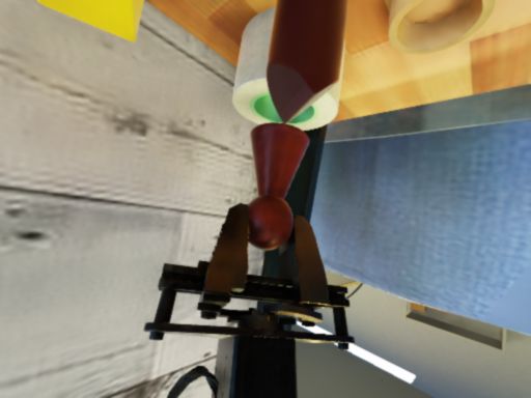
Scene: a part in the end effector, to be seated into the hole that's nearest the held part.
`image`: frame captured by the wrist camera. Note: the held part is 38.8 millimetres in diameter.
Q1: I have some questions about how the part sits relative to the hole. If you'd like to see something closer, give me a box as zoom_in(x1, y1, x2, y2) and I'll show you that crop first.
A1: zoom_in(170, 60, 390, 280)
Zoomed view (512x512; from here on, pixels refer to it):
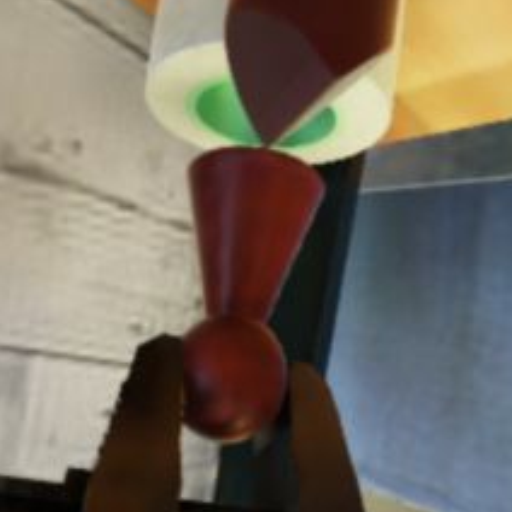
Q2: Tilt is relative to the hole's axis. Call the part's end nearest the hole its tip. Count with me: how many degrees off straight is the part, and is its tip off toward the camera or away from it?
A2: 8 degrees, away from the camera.
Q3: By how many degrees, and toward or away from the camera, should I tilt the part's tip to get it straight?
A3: 8 degrees, toward the camera.
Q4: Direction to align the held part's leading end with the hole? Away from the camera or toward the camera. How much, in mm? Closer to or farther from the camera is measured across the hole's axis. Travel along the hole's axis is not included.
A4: 4 mm away
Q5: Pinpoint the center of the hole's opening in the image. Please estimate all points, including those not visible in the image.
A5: [265, 117]
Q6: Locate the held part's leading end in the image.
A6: [255, 182]
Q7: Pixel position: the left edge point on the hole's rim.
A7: [195, 108]
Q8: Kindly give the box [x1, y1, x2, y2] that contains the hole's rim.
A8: [195, 78, 336, 147]
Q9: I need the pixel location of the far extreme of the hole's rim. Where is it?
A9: [260, 146]
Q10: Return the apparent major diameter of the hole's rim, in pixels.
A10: 142
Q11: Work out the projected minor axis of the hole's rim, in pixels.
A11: 67
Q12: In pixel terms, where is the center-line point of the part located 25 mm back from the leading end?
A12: [243, 265]
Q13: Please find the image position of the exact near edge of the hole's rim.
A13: [270, 79]
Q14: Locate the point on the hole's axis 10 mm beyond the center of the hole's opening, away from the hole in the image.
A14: [260, 150]
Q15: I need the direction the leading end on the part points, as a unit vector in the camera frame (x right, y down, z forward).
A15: [0.14, -0.97, 0.22]
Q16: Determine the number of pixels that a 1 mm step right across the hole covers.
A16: 3.4
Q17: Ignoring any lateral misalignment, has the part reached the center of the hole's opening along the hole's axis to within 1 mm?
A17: no
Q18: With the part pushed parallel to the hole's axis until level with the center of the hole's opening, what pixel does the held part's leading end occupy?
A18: [265, 110]
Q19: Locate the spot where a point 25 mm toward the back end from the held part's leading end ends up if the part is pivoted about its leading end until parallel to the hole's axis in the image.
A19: [243, 269]
